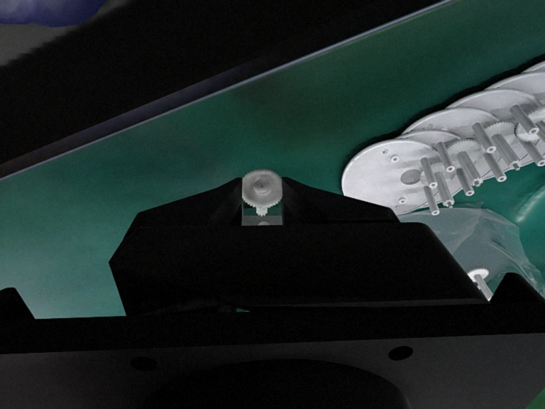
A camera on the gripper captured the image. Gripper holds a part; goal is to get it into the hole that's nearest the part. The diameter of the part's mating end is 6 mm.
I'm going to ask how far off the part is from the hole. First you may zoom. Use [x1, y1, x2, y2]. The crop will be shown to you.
[220, 170, 320, 270]
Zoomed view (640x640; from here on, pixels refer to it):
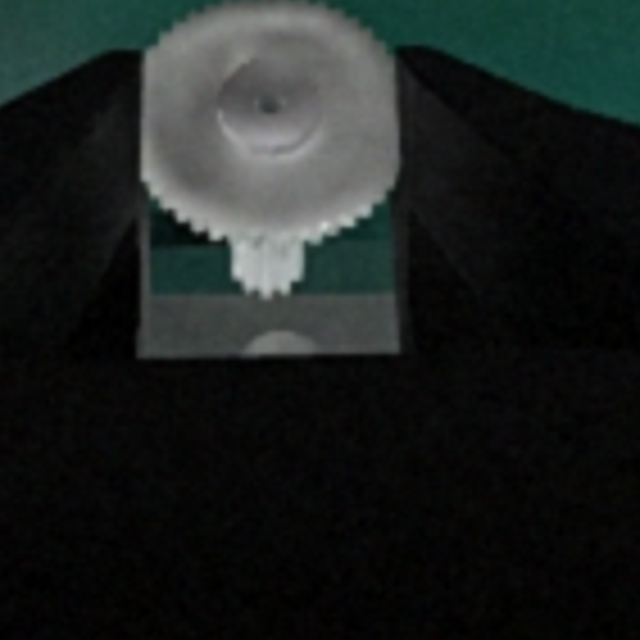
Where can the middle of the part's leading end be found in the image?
(267, 266)
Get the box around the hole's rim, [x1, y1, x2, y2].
[236, 330, 325, 413]
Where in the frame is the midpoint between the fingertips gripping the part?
(269, 128)
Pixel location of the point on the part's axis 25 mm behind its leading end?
(269, 118)
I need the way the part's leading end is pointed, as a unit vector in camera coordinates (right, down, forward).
[-0.04, 0.46, 0.89]
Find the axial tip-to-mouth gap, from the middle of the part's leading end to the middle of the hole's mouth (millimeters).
14.4 mm
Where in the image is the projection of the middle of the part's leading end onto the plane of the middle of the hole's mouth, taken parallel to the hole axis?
(279, 335)
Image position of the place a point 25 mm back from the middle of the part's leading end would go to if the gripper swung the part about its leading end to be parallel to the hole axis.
(240, 118)
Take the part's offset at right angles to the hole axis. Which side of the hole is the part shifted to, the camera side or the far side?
The far side, 3.6 mm.
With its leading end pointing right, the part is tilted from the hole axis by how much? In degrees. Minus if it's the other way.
-5
